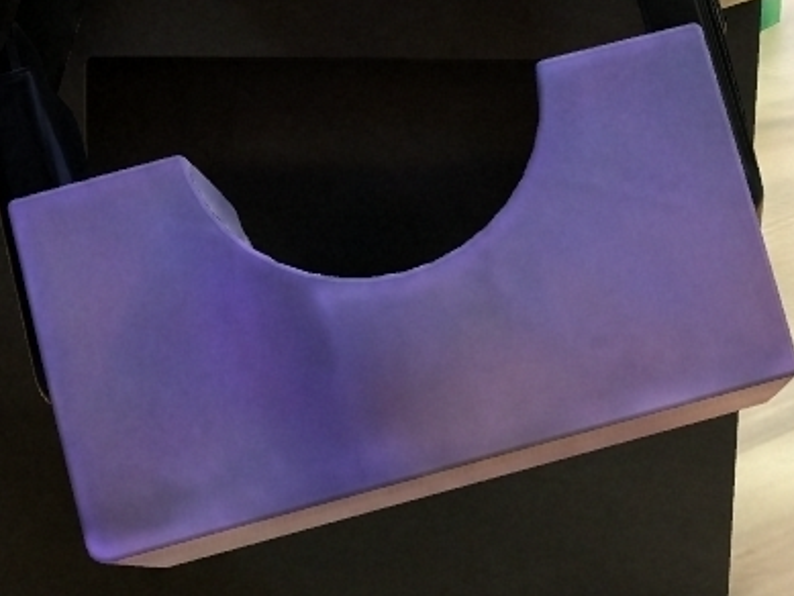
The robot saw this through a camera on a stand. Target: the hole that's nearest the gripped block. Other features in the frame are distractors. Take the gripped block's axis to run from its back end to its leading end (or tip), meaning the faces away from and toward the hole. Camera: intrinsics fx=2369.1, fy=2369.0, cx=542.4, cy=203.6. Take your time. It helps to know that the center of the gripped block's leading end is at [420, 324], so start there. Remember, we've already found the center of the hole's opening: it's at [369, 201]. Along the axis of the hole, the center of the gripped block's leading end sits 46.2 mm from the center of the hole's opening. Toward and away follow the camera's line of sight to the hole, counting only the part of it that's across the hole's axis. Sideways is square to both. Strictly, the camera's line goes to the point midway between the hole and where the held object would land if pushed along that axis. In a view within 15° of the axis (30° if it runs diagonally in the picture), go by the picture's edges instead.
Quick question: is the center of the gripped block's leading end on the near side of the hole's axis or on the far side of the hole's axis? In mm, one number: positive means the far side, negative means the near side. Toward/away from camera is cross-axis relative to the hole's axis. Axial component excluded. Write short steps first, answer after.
Leading end at [420, 324], hole at [369, 201]
Gap along the axis ≈ 46.2 mm
Pushed straight in, it lands at [378, 224]
Its miss has a component of 25.7 px to the far side
Scale that way ≈ 6.99 px/mm
Offset = 25.7 / 6.99 = 3.7 mm
Answer: 3.7
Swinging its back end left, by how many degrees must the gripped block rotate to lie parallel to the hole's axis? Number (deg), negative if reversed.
-2
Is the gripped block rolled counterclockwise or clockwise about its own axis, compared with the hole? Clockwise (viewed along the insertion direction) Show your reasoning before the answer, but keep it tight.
Across its leading end, its midline runs from [113, 408] to [726, 241]
Matched to the hole, that would run from [104, 324] to [739, 324]
So it's rolled about 15° counterclockwise
Answer: counterclockwise
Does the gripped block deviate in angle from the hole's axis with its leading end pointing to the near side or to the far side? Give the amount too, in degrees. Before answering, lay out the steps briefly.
Leading end at [420, 324]
30 mm back along its center line: [398, 296]
If it were straight, that would be at [455, 408]
The difference has a component of 116.0 px to the near side
At about 8.81 px/mm, that's 116.0 / 8.81 = 13.2 mm
Its back end leans asin(13.2 / 30) = 26° that way, so its leading end points to the far side
Answer: far side, 26°
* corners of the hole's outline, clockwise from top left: [82, 56], [649, 55], [636, 335], [86, 347]
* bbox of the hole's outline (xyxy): [82, 55, 649, 347]
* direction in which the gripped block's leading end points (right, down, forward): [0.03, 0.15, 0.99]
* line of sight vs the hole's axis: 16°
